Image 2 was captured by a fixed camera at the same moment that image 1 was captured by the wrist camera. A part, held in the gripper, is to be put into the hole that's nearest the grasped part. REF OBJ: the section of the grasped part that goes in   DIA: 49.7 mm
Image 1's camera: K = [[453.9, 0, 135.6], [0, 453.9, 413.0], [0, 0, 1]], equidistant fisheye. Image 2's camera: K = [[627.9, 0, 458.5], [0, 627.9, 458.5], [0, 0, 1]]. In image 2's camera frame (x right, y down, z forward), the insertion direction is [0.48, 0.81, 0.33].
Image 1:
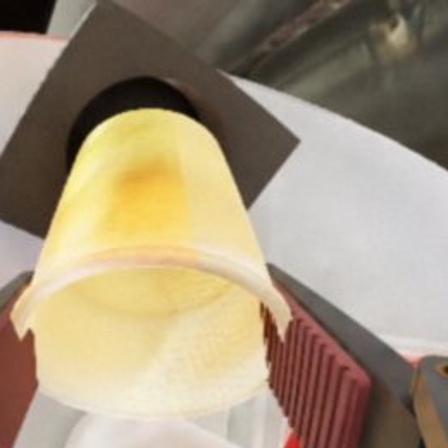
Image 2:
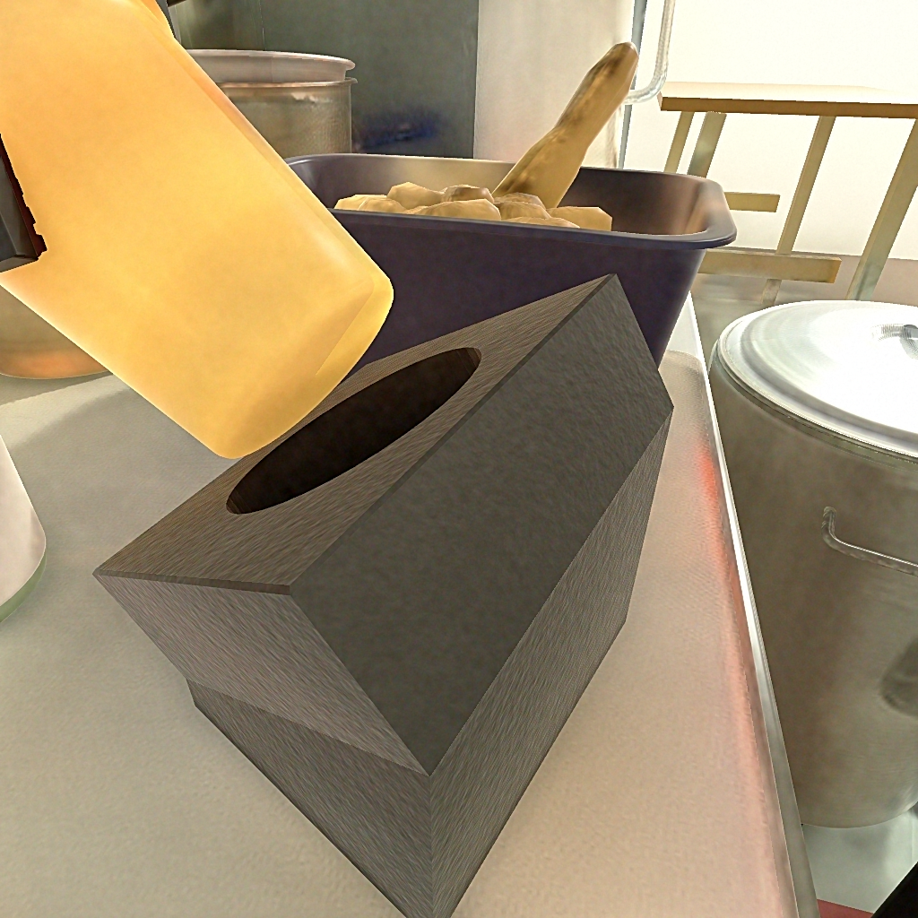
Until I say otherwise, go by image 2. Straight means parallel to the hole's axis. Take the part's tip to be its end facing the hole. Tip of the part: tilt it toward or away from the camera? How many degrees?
Away, 20.4°
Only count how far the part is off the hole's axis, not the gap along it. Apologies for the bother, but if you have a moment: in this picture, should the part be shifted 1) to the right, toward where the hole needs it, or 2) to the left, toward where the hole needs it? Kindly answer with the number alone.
1
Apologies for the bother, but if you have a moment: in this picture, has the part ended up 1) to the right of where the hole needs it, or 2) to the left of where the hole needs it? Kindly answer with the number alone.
2
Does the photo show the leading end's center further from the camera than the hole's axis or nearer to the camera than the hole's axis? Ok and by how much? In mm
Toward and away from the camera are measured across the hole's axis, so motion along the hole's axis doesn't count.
Further, 3.3 mm
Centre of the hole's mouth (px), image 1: [149, 156]
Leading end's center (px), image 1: [150, 170]
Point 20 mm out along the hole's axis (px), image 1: [166, 168]
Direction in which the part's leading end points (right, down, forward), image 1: [0.02, -0.90, 0.44]
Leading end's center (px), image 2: [314, 375]
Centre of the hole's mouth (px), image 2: [353, 423]
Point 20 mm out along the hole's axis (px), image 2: [294, 331]
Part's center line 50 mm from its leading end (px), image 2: [121, 194]
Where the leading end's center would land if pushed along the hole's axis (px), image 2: [346, 423]
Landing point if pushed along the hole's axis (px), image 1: [142, 163]
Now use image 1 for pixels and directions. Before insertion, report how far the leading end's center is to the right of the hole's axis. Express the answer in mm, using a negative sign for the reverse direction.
-2.5
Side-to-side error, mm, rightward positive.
-2.5 mm
